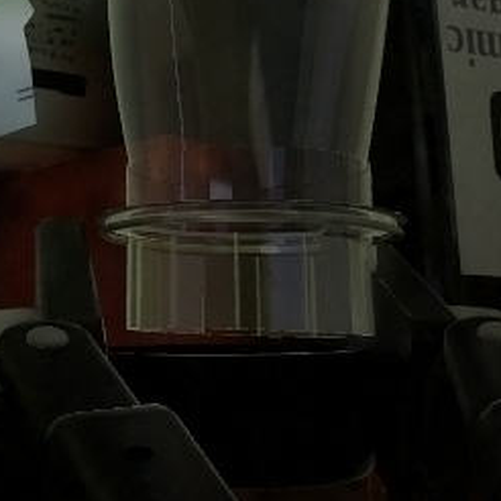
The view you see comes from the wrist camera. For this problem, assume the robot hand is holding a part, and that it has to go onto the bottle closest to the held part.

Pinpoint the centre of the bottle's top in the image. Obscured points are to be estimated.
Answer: (248,332)
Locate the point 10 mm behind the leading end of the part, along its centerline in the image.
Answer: (223,421)
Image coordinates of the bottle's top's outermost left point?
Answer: (125,329)
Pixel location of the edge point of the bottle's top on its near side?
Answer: (250,329)
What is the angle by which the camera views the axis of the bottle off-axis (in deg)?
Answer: 88
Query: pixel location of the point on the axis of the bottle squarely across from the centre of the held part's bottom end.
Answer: (249,348)
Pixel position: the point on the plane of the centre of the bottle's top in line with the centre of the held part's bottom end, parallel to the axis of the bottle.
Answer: (219,332)
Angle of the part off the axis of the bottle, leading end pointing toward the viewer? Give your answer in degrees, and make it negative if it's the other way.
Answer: 3
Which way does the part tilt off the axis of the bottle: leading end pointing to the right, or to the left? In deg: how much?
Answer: 2° left
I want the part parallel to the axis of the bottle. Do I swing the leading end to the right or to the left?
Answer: Right
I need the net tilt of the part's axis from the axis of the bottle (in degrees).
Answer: 4
